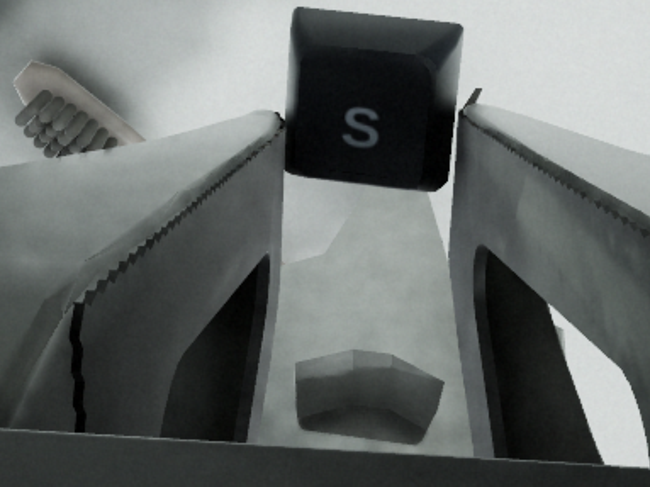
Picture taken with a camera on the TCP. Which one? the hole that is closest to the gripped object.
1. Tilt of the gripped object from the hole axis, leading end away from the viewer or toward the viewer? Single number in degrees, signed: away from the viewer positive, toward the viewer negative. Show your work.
If it were straight, the gripped object would be seen about 50° from end-on
It's seen about 65° from end-on
Its rear end leans 65 - 50 = 15° away from the viewer, so its leading end points toward the viewer
So: -15

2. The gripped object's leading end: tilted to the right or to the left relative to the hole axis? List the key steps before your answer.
Leading end at x=361, y=185
10 mm back along its center line: x=368, y=96
If it were straight, that would be at x=361, y=107
The difference has a component of 6.4 px to the right
At about 9.83 px/mm, that's 6.4 / 9.83 = 0.7 mm
Its rear end leans asin(0.7 / 10) = 4° that way, so its leading end points to the left
So: left

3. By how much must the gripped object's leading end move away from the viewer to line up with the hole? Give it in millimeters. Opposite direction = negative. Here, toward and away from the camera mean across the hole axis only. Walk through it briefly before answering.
Leading end at x=361, y=185, hole at x=365, y=392
Gap along the axis ≈ 34.5 mm
Pushed straight in, it lands at x=359, y=405
Its miss has a component of 13.3 px toward the viewer
Scale that way ≈ 6.89 px/mm
Offset = 13.3 / 6.89 = 1.9 mm
So: +1.9

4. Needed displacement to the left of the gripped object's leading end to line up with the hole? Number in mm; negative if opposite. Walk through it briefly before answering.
Leading end at x=361, y=185, hole at x=365, y=392
Gap along the axis ≈ 34.5 mm
Pushed straight in, it lands at x=359, y=405
Its miss has a component of 6.1 px to the left
Scale that way ≈ 8.05 px/mm
Offset = 6.1 / 8.05 = 0.8 mm
So: -0.8
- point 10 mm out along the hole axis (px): x=366, y=335
